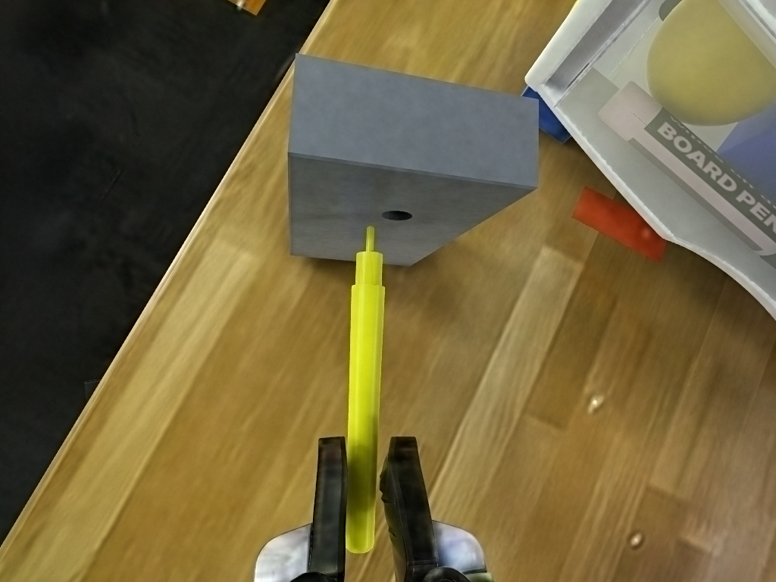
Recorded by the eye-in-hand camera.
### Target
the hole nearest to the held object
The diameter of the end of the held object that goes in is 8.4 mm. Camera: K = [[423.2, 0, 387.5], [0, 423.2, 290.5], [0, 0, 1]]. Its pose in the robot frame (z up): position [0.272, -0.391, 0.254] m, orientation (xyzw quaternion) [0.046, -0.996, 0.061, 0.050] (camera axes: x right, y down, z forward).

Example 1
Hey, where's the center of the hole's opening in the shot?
(396, 215)
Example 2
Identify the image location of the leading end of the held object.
(370, 225)
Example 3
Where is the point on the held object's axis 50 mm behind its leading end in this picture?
(365, 380)
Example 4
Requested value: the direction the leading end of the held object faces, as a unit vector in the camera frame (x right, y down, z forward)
[0.03, -0.99, 0.15]
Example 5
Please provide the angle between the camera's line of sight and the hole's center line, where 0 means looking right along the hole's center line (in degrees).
73 degrees
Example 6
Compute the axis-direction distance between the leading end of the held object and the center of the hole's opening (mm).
4.7 mm
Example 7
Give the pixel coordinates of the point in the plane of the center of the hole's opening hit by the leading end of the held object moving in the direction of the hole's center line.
(371, 212)
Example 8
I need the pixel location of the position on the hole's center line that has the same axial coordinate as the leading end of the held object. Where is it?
(396, 229)
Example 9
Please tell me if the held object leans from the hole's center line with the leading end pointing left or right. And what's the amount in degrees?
Left, 1 degree
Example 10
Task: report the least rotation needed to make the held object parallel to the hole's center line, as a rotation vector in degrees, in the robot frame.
[-2, 0, -1]
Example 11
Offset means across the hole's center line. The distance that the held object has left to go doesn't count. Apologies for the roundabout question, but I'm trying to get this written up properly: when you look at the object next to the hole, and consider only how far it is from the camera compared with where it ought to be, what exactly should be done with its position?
Move it farther from the camera
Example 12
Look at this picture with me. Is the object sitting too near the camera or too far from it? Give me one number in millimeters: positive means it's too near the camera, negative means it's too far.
+2.4 mm
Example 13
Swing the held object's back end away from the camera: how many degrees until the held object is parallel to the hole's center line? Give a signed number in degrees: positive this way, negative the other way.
2
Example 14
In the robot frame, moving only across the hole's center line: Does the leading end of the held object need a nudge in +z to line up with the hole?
No
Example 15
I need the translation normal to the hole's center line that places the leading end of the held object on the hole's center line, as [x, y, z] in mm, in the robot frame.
[-8.6, -0.3, -1.7]
